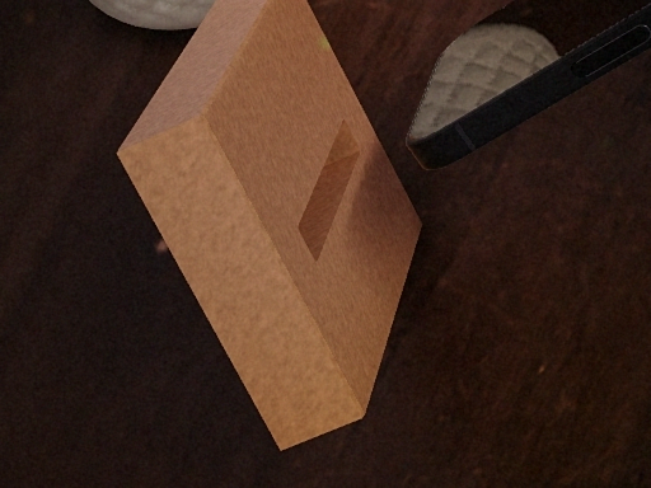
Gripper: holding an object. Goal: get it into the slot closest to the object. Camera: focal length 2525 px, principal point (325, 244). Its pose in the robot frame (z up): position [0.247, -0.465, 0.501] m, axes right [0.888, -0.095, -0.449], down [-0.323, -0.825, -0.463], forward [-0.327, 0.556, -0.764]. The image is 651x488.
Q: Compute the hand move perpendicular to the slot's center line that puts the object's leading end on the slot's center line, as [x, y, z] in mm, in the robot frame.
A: [0.3, -5.3, -4.4]
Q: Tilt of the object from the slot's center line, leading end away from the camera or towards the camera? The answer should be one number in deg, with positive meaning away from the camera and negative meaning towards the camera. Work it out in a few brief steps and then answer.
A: Leading end at (429, 111)
30 mm back along its center line: (538, 45)
If it were straight, that would be at (548, 59)
The difference has a component of 2.5 px towards the camera
At about 0.83 px/mm, that's 2.5 / 0.83 = 3.0 mm
Its tail end leans asin(3.0 / 30) = 6° that way, so its leading end points away from the camera
Answer: +6
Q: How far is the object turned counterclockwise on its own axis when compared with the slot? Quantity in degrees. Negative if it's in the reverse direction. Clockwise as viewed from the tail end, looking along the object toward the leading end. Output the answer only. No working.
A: +2
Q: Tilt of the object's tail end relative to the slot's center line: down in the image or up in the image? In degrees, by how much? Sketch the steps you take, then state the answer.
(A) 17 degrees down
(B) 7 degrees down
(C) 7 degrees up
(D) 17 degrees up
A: Leading end at (429, 111)
30 mm back along its center line: (538, 45)
If it were straight, that would be at (548, 59)
The difference has a component of 16.1 px up in the image
At about 4.48 px/mm, that's 16.1 / 4.48 = 3.6 mm
Its tail end leans asin(3.6 / 30) = 7° that way, so its leading end points down in the image
Answer: C
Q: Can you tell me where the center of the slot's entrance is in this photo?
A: (330, 186)
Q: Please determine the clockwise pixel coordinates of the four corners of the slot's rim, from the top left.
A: (343, 118), (360, 150), (316, 263), (297, 227)
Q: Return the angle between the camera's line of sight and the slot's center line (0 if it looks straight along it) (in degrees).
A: 74 degrees
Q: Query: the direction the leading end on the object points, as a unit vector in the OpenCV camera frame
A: [-0.80, 0.47, 0.38]
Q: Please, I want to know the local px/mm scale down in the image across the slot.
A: 4.3
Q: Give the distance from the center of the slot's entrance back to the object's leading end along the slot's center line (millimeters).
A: 28.5 mm
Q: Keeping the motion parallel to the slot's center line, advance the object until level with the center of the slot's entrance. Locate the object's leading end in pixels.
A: (318, 159)
